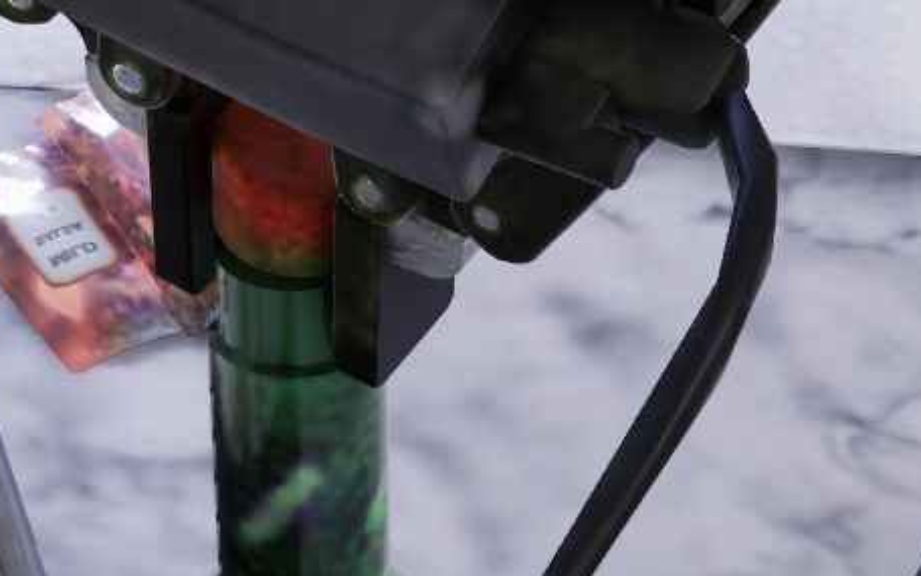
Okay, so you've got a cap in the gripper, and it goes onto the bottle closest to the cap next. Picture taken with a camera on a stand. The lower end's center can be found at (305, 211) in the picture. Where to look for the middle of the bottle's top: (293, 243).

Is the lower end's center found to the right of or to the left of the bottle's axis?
Right
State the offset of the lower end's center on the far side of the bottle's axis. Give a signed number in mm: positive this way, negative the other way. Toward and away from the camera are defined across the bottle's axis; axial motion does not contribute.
2.0
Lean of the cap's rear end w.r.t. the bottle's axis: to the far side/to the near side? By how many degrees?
Near side, 12°
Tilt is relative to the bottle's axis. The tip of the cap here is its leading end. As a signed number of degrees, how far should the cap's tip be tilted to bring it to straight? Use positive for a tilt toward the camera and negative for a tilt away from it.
+12°
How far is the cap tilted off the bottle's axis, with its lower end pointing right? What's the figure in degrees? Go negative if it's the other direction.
-1
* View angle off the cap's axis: 43°
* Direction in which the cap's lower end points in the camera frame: [-0.01, 0.66, 0.75]
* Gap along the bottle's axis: 4.0 mm
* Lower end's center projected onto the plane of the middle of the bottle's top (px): (305, 234)
